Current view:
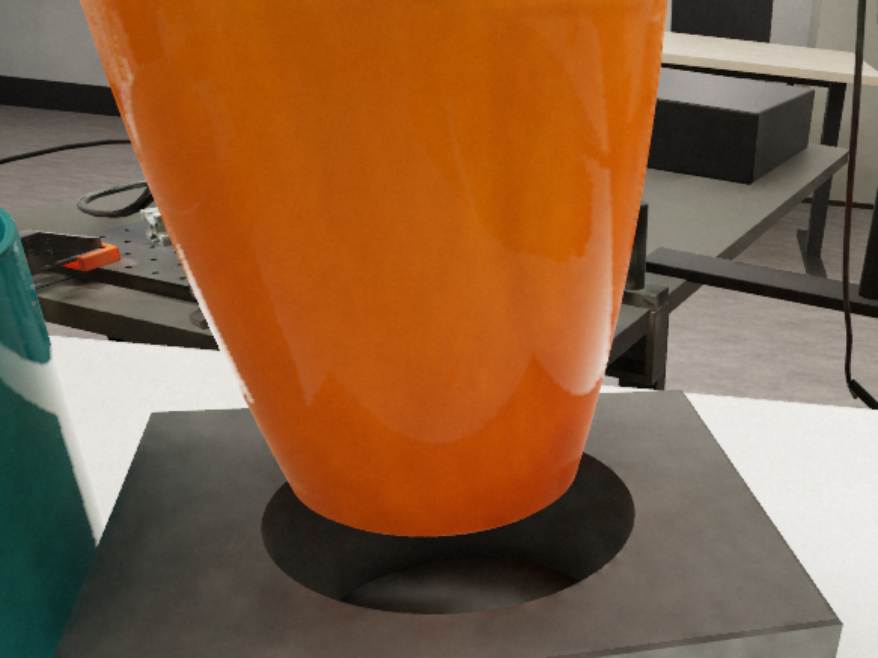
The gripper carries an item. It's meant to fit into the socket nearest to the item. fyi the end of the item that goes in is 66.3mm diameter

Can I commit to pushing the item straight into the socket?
Not yet. Shift the item 2.6 mm to the right and 4.4 mm toward the viewer. Then guide it straight in.
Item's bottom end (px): (439, 467)
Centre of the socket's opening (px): (457, 506)
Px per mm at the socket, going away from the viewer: 2.7
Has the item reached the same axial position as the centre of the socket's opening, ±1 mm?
No
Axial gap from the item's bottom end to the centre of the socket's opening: 6.1 mm
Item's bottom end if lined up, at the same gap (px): (454, 478)
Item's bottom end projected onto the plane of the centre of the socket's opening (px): (442, 495)
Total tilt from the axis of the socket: 0 deg
